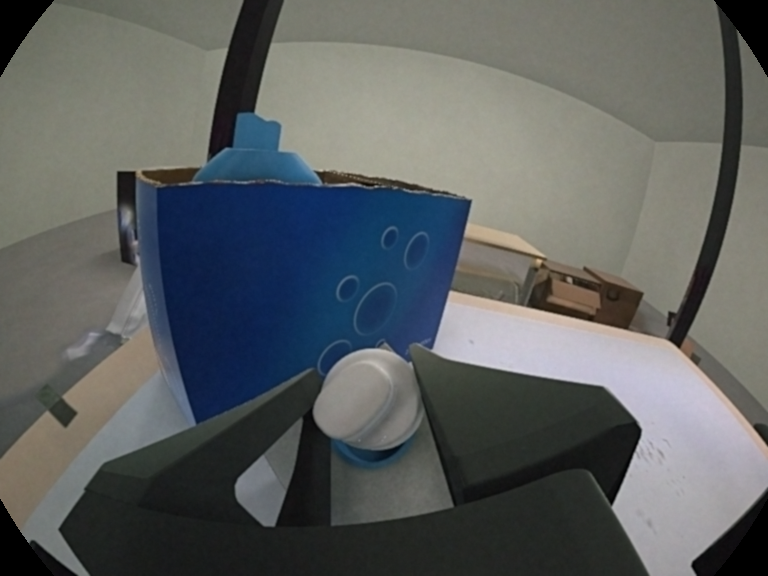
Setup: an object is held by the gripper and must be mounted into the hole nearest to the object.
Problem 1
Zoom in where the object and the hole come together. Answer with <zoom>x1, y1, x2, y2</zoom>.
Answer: <zoom>310, 280, 540, 510</zoom>
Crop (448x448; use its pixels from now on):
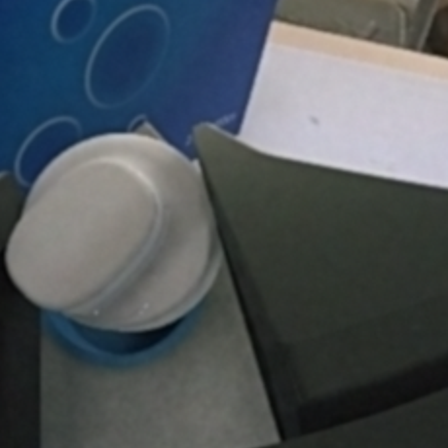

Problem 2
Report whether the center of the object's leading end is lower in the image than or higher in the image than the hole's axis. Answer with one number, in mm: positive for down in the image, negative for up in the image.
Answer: -3

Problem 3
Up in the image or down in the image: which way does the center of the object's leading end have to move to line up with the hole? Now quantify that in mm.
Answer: 3 mm down

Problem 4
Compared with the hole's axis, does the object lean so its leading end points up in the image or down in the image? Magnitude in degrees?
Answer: 2° up
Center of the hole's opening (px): [115, 278]
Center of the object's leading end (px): [131, 241]
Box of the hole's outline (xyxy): [40, 203, 195, 355]
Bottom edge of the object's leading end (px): [131, 330]
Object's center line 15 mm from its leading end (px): [111, 225]
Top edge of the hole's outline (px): [116, 203]
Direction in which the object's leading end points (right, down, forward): [0.19, 0.52, 0.83]
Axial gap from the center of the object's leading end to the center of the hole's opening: 25 mm
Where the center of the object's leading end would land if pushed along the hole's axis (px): [155, 262]
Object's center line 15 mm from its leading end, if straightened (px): [111, 223]
